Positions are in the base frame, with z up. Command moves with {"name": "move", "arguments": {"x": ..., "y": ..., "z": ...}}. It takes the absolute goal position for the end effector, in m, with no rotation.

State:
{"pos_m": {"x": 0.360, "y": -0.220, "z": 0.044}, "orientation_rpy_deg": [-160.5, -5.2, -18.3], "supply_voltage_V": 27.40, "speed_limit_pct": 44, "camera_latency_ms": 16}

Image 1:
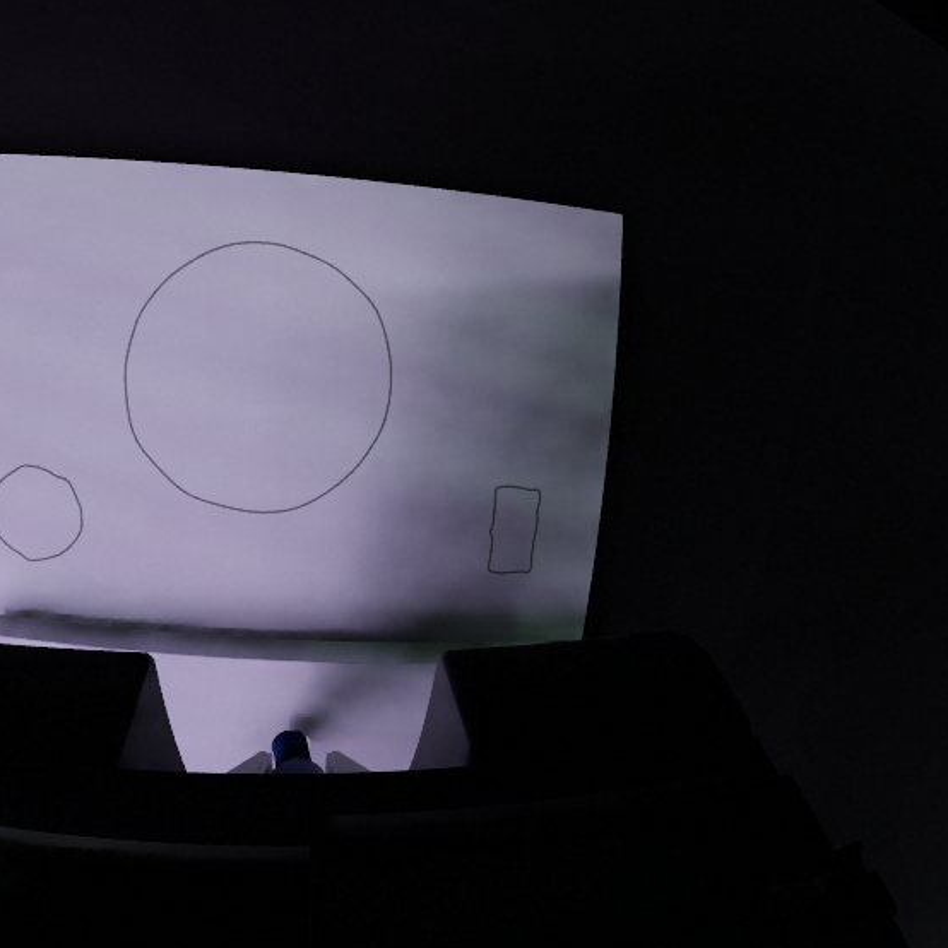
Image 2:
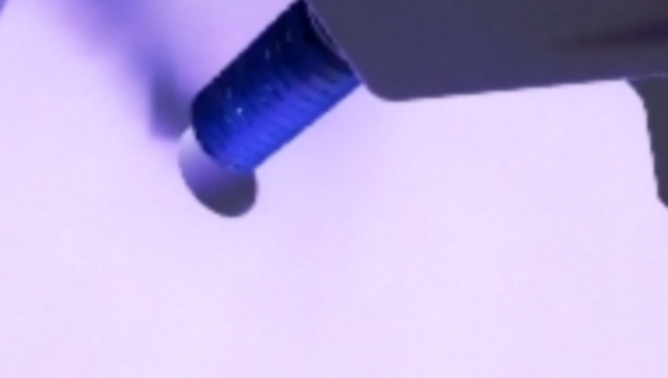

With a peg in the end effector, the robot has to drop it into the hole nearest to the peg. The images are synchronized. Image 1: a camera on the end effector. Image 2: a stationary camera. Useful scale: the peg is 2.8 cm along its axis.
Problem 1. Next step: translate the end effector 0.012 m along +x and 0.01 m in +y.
{"name": "move", "arguments": {"x": 0.372, "y": -0.210, "z": 0.044}}
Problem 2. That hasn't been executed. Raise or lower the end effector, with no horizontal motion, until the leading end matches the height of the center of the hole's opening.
{"name": "move", "arguments": {"x": 0.360, "y": -0.220, "z": 0.039}}
